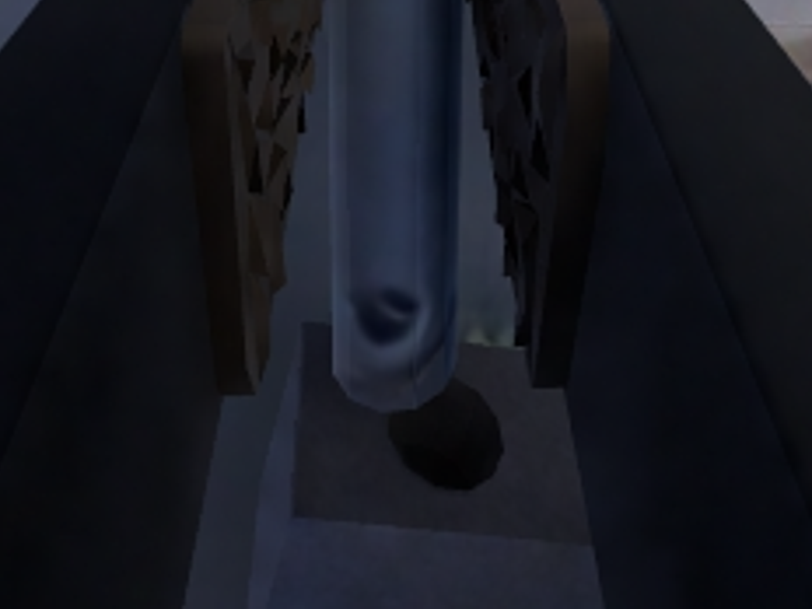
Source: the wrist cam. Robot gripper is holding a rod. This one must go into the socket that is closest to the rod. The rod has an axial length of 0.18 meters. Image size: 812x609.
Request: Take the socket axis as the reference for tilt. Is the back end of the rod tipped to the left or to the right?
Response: left

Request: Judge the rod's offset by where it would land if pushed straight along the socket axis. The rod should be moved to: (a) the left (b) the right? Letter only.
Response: b

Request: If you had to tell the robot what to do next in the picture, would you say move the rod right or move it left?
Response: I'd say move it right.

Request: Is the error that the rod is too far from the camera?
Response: No

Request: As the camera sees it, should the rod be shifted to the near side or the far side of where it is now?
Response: the far side

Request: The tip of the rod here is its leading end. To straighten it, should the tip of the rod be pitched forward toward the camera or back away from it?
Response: The tip should be pitched forward toward the camera.
